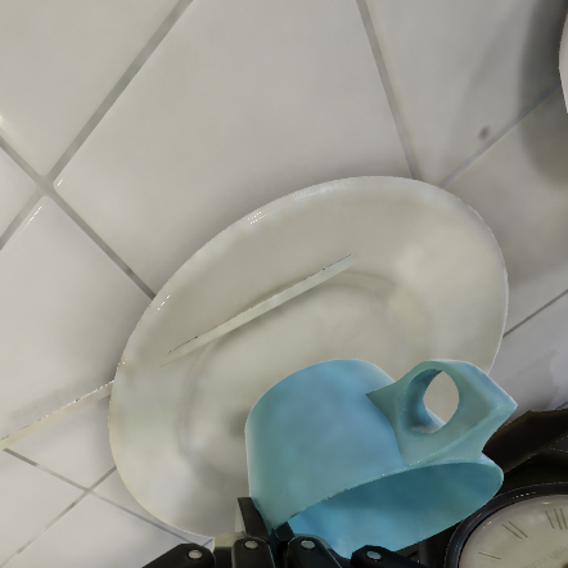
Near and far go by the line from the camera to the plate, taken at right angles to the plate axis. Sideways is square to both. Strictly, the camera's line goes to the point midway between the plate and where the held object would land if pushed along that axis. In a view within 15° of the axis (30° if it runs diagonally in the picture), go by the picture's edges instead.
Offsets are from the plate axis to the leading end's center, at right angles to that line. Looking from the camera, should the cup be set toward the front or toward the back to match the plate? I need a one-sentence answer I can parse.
It should be set toward the back.
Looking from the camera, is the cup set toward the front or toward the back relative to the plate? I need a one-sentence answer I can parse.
It is set toward the front.
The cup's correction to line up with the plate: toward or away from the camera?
Away
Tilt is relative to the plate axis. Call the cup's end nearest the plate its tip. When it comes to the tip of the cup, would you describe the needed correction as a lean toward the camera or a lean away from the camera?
Away
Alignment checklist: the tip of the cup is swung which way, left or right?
right
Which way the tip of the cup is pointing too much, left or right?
It points too much to the right.
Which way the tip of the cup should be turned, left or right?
It should be turned to the left.
